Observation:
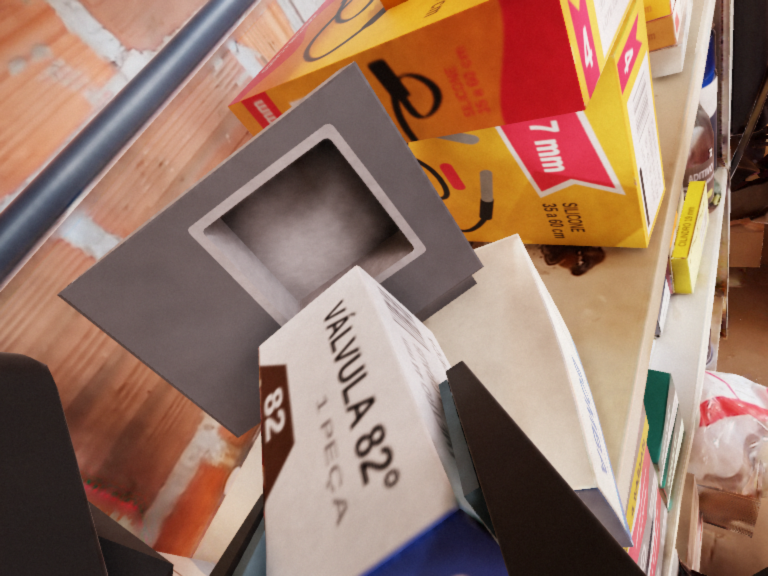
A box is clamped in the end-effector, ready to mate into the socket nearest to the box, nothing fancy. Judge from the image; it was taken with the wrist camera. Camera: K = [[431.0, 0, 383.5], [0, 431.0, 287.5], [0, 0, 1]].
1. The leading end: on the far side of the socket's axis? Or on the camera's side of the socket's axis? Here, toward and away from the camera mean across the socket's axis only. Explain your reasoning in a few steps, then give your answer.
Leading end at (349, 339), socket at (314, 240)
Gap along the axis ≈ 6.5 mm
Pushed straight in, it lands at (347, 328)
Its miss has a component of 91.3 px away from the camera
Scale that way ≈ 3.21 px/mm
Offset = 91.3 / 3.21 = 28.4 mm
So: far side
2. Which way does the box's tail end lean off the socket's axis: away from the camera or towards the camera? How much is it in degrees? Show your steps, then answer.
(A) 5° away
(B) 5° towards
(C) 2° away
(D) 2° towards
If it were straight, the box would be seen about 31° from end-on
It's seen about 36° from end-on
Its tail end leans 36 - 31 = 5° away from the camera, so its leading end points towards the camera
So: A
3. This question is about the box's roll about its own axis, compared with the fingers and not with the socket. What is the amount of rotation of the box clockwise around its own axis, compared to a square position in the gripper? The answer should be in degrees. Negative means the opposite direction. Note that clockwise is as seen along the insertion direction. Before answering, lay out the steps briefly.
Across its leading end, its midline runs from (301, 378) to (399, 298)
Square in the fingers, that would run from (297, 374) to (402, 302)
So it's rolled about 5° counterclockwise
So: -5
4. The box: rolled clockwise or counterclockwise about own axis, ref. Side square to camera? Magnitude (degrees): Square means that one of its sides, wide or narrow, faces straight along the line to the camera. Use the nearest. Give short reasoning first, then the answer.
Across its leading end, its midline runs from (301, 378) to (399, 298)
Square to the camera, that would run from (285, 358) to (410, 320)
So it's rolled about 28° counterclockwise
So: 28° counterclockwise
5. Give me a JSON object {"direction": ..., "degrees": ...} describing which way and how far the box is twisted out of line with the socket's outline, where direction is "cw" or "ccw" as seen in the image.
{"direction": "ccw", "degrees": 5}
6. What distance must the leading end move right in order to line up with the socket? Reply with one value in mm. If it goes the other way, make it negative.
-5.1
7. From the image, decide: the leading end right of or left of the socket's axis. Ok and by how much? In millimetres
5.1 mm right
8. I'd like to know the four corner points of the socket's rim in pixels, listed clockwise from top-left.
(201, 231), (331, 131), (414, 249), (299, 332)
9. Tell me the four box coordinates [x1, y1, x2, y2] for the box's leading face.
[257, 258, 432, 406]
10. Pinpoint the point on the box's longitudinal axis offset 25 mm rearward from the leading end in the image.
(366, 399)
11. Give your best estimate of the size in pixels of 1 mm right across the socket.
3.8
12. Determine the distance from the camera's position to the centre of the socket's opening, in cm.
11.8 cm
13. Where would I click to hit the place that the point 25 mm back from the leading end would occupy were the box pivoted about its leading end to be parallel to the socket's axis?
(360, 394)
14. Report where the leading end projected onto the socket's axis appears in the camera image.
(314, 248)
